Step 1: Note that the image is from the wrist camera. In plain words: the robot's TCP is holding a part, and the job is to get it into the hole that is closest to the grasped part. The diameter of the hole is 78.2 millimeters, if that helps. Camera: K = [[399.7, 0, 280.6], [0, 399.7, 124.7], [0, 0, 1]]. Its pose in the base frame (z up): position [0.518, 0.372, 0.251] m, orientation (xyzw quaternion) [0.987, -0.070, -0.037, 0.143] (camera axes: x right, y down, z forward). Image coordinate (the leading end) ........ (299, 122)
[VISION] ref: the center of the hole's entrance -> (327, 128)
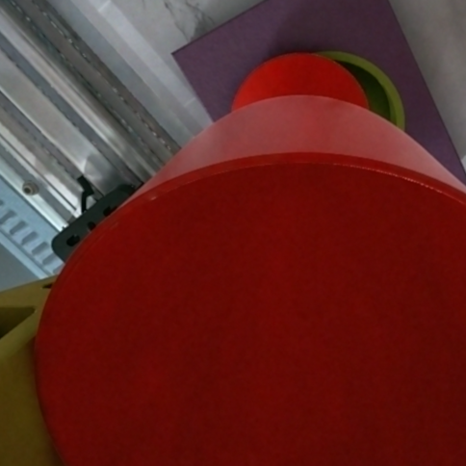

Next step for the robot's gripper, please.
Shift the part 15.0 mm right and 7.1 mm farther from the camera. Then push it straight in.

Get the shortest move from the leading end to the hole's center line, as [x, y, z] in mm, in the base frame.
[14.8, -7.6, 0.0]

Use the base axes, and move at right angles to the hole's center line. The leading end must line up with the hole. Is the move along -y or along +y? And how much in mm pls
7.6 mm -y

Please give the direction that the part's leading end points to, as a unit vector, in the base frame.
[-0.01, -0.02, -1.00]

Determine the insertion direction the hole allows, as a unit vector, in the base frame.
[0.00, 0.00, -1.00]

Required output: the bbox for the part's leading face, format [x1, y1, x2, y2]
[231, 53, 369, 185]

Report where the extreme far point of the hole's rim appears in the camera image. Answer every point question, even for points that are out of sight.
(332, 189)

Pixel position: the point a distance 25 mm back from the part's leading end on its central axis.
(300, 135)

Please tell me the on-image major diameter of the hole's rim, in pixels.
137

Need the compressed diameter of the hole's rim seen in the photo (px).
130

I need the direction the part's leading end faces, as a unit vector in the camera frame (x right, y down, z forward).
[0.04, -0.27, 0.96]

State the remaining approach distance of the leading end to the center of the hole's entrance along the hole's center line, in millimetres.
8.0 mm

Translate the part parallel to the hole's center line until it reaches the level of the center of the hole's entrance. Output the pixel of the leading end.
(300, 118)

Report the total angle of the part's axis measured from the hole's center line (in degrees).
1
